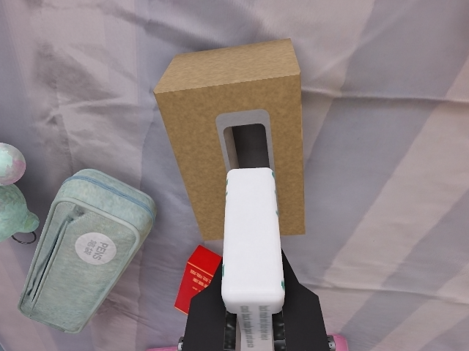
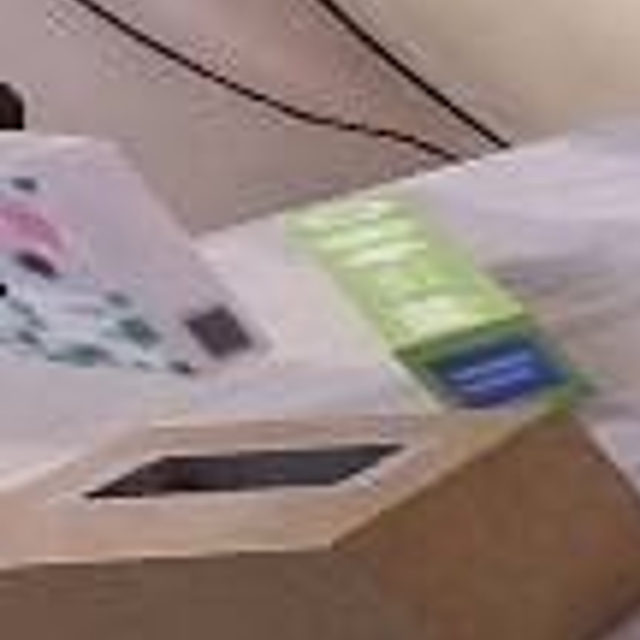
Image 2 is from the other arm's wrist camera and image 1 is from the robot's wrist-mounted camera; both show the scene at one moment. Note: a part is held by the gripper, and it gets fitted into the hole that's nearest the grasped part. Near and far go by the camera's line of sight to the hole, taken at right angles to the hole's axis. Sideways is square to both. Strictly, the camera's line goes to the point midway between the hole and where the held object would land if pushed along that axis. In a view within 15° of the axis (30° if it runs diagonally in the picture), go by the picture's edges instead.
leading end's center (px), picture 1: (252, 209)
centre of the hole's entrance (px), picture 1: (251, 174)
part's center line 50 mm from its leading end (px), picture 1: (256, 330)
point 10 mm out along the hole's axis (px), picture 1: (250, 186)
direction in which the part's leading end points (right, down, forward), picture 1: [0.02, -0.73, 0.68]
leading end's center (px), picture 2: (110, 353)
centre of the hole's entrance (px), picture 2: (247, 470)
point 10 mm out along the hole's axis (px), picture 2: (208, 435)
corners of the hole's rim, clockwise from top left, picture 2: (71, 501), (158, 456), (413, 442), (339, 485)
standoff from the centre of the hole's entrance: 31.1 mm
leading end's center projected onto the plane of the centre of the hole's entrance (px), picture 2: (236, 468)
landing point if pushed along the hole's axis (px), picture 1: (253, 167)
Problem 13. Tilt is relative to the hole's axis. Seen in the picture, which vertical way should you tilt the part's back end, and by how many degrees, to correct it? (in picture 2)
Down, 6°
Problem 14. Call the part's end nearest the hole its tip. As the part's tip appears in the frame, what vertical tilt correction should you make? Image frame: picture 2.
Tip tilted up
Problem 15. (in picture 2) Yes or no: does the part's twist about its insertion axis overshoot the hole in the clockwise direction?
Yes
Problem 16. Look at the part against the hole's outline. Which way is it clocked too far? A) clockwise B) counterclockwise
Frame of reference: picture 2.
A
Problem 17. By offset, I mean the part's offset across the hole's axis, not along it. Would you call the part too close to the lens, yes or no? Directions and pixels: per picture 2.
No
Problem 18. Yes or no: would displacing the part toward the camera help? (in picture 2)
Yes
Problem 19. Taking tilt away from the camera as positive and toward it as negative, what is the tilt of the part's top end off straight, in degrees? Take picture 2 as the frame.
-7°
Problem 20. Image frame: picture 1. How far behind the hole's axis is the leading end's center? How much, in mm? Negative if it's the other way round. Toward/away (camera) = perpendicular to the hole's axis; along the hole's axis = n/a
-4.2
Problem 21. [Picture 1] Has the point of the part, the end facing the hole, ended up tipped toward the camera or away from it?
Toward the camera
